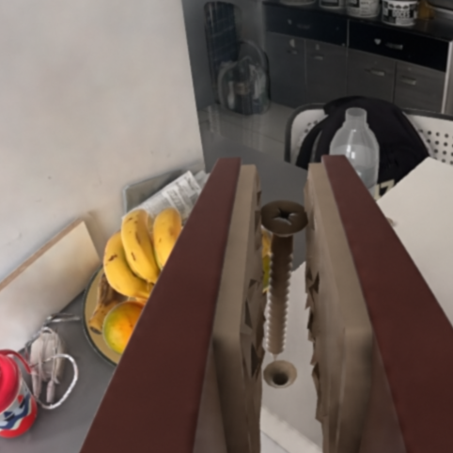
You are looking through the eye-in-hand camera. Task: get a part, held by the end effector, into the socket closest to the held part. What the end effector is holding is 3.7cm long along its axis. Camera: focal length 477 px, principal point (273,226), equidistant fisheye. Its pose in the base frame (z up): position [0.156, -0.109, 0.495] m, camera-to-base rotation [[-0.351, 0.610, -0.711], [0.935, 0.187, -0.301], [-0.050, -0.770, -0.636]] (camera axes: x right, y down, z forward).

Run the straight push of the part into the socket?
No. Swing the part's tail end 5 deg left, pivoting on its leading end. Move the part 1 mm right and 5 mm farther from the camera. Then push it straight in.
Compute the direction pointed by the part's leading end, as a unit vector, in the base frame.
[0.02, -0.08, -1.00]
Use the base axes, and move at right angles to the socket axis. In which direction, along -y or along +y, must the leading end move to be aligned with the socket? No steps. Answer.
-y
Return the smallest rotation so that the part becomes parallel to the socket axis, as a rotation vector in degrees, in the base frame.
[5, 1, 0]
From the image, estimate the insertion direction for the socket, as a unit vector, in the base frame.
[0.00, 0.00, -1.00]
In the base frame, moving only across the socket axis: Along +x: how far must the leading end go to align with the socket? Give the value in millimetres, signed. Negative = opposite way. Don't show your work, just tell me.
-5
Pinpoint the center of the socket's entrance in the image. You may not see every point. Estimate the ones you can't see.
(280,374)
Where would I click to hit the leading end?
(274,360)
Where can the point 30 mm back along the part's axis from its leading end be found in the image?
(281,248)
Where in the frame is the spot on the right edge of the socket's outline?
(294,372)
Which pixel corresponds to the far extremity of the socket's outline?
(279,362)
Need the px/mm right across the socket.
4.5
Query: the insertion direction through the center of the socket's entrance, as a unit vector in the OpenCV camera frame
[0.05, 0.77, 0.64]
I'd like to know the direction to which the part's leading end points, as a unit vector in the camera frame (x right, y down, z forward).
[-0.04, 0.77, 0.64]
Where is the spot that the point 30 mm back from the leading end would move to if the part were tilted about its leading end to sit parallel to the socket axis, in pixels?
(264,247)
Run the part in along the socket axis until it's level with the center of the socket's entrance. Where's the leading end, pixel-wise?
(277,393)
